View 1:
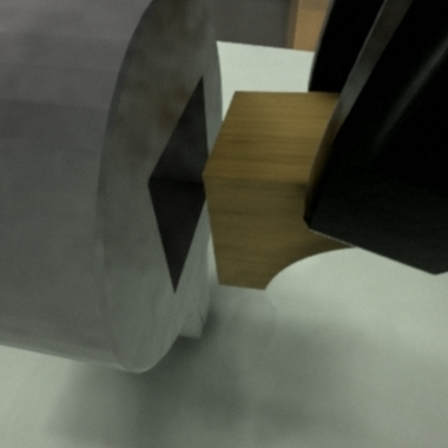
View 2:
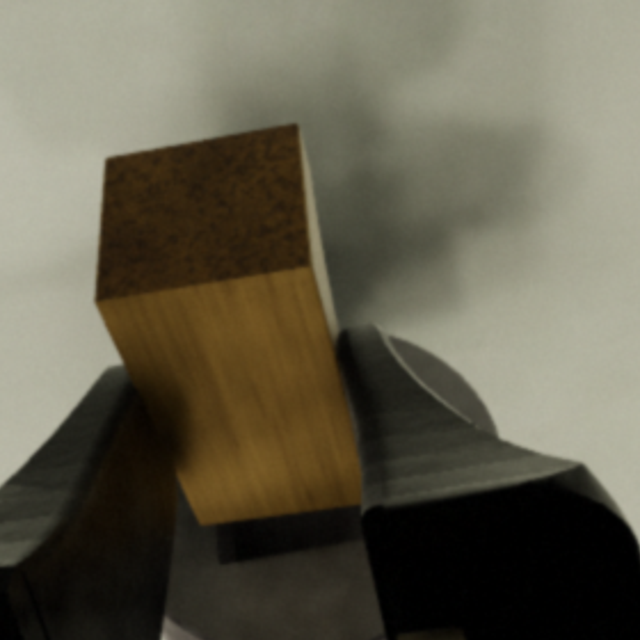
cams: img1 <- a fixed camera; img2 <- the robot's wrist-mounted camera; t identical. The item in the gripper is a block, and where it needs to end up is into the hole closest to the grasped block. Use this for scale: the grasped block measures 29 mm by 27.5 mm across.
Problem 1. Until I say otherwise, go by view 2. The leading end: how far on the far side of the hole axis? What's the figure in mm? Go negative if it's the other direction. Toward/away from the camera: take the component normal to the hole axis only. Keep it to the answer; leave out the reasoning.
1.9
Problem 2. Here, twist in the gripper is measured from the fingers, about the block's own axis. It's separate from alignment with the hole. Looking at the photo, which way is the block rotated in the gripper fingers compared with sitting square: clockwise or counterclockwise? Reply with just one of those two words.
clockwise
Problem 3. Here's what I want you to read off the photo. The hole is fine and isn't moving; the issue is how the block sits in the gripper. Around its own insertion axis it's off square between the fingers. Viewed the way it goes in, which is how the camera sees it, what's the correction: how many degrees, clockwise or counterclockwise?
2 degrees counterclockwise
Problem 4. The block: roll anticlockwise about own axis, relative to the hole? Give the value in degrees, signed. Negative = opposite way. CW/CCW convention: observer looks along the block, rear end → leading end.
-4
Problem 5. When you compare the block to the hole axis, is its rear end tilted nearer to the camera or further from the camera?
nearer
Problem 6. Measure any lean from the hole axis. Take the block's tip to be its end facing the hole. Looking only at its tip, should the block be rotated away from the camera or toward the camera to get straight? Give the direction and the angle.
Toward the camera, 4°
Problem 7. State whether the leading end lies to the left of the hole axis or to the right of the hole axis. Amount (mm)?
left, 2.2 mm
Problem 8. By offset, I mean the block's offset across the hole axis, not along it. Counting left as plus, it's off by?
2.2 mm
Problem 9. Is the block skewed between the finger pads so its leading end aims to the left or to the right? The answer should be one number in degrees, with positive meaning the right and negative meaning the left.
0
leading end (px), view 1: [226, 185]
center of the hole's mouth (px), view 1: [188, 184]
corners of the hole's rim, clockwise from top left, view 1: [202, 72], [210, 184], [174, 295], [146, 182]
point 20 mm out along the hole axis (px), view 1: [291, 196]
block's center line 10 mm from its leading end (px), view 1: [276, 189]
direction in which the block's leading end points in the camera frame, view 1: [-0.98, -0.08, 0.18]
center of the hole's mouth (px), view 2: [303, 471]
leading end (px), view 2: [281, 442]
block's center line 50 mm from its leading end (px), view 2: [214, 248]
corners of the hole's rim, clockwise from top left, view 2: [208, 420], [380, 386], [411, 530], [219, 565]
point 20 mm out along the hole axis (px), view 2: [281, 399]
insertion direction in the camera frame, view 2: [0.23, 0.72, 0.65]
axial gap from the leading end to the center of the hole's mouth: 7.1 mm
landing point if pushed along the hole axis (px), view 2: [289, 467]
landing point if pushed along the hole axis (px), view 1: [192, 181]
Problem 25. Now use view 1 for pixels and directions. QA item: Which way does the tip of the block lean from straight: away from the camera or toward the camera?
The tip leans 2° away from the camera.
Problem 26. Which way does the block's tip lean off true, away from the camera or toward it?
Away
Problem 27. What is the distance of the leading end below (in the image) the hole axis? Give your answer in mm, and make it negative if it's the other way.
-0.6
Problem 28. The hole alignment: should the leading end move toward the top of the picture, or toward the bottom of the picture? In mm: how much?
down, 0.6 mm
